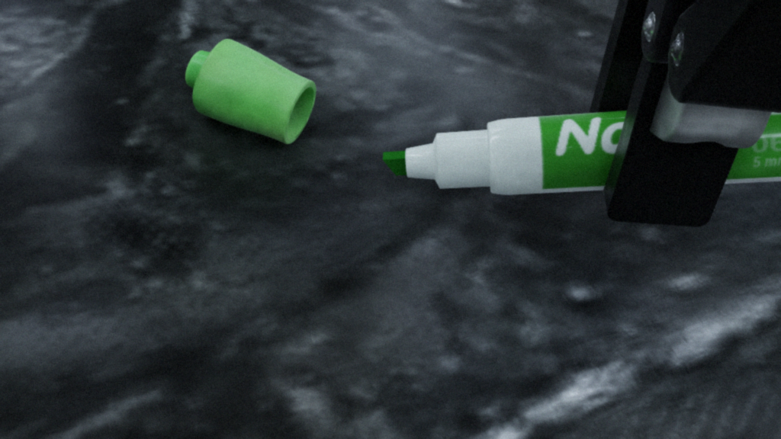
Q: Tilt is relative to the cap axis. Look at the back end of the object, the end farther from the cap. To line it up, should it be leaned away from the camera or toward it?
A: Toward it
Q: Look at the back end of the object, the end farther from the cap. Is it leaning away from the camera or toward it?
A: Away
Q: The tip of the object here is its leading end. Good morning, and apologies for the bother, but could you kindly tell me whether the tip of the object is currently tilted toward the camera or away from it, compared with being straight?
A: Toward
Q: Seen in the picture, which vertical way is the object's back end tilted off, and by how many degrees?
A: Up, 27°
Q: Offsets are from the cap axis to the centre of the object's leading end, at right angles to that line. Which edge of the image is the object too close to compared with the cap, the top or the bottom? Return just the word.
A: bottom
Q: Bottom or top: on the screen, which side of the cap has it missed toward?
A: bottom
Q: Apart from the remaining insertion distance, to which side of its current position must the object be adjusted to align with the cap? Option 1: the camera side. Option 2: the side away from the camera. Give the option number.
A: 2
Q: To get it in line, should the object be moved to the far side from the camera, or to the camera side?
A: To the far side from the camera, 4.8 mm.
